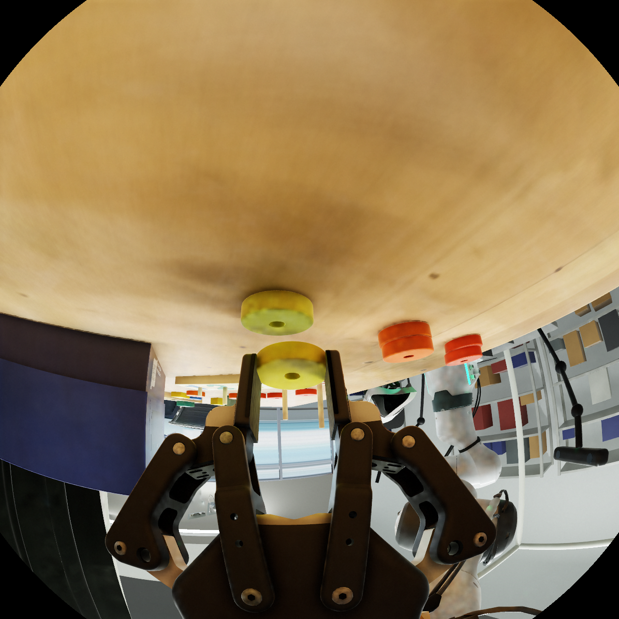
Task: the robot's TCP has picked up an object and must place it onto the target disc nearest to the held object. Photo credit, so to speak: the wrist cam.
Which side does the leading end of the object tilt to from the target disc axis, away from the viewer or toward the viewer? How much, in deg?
Away, 15°
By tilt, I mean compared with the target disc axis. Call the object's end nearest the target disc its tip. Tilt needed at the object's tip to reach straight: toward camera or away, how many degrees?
Toward, 15°
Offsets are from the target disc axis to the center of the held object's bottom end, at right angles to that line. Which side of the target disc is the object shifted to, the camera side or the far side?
The far side, 10.6 mm.
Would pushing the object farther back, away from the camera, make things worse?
Yes
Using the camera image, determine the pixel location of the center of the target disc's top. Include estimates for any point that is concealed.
[277, 324]
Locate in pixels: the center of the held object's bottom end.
[291, 359]
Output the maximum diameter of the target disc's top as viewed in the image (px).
73 px
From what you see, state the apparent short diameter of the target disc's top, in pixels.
27 px
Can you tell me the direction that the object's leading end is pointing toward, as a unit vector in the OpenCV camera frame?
[-0.06, -0.77, 0.64]
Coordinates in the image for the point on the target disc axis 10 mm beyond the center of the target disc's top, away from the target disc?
[277, 344]
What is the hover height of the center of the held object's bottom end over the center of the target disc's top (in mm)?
15.2 mm
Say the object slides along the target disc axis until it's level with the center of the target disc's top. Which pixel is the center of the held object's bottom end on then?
[290, 331]
